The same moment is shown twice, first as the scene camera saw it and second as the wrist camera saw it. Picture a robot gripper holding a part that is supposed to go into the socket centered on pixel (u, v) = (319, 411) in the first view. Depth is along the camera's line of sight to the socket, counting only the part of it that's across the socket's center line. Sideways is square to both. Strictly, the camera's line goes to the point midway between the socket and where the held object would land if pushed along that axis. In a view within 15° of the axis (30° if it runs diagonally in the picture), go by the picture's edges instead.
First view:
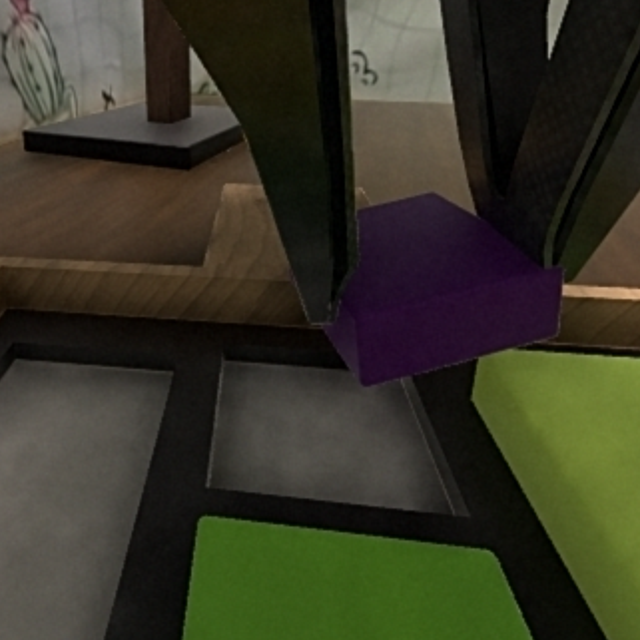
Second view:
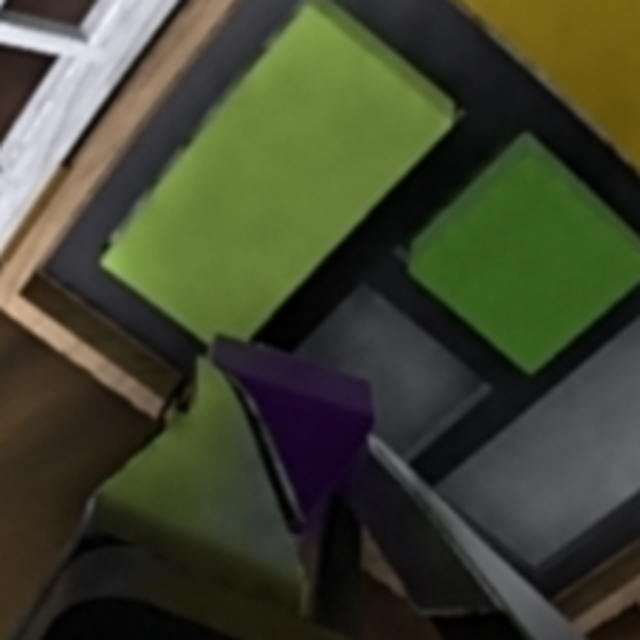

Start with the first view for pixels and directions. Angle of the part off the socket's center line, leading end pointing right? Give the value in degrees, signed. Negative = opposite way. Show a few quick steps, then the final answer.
Leading end at (405, 306)
10 mm back along its center line: (403, 248)
If it were straight, that would be at (412, 245)
The difference has a component of 9.6 px left
At about 7.48 px/mm, that's 9.6 / 7.48 = 1.3 mm
Its rear end leans asin(1.3 / 10) = 7° that way, so its leading end points right
Answer: 7

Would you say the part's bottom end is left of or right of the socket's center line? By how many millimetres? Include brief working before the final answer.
Leading end at (405, 306), socket at (319, 411)
Gap along the axis ≈ 11.7 mm
Pushed straight in, it lands at (397, 371)
Its miss has a component of 73.2 px right
Scale that way ≈ 7.14 px/mm
Offset = 73.2 / 7.14 = 10.3 mm
Answer: Right, 10.3 mm

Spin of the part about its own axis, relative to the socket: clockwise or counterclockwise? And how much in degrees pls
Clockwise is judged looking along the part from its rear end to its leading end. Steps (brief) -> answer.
Across its leading end, its midline runs from (320, 327) to (487, 284)
Matched to the socket, that would run from (313, 312) to (502, 299)
So it's rolled about 16° counterclockwise
Answer: Counterclockwise, 16°

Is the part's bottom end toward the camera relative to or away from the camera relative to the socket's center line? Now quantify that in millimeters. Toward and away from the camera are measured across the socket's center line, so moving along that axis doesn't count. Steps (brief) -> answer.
The first view: leading end at (405, 306), socket at (319, 411)
The second view: leading end at (265, 419), socket at (373, 389)
Let g be the gap along the axis, d the offset away from the first view's camera, and s the offset to the right in the first view
s ≈ 10.3 mm
In the first view it looks 17.0 mm out along the axis: 0.77 g + 0.64 d - 0.05 s = 17.0
In the second view it looks -16.7 mm across the axis (right is positive): -0.71 d - 0.71 s = -16.7
Solving: g = 11.8 mm, d = 13.2 mm
Answer: Away, 13.2 mm

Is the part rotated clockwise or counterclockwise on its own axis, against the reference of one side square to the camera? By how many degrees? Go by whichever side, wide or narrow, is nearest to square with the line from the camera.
Counterclockwise, 29°

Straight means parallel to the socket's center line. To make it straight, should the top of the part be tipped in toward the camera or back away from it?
It should be tipped 8 degrees back away from the camera.

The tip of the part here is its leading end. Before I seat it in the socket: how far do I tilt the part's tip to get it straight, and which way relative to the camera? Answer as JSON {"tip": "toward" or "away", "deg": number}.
{"tip": "toward", "deg": 8}
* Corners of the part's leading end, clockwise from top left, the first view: (289, 281), (434, 246), (561, 338), (362, 391)
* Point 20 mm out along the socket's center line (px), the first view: (329, 285)
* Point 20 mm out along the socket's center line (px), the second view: (360, 456)
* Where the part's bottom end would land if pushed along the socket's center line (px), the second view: (277, 382)
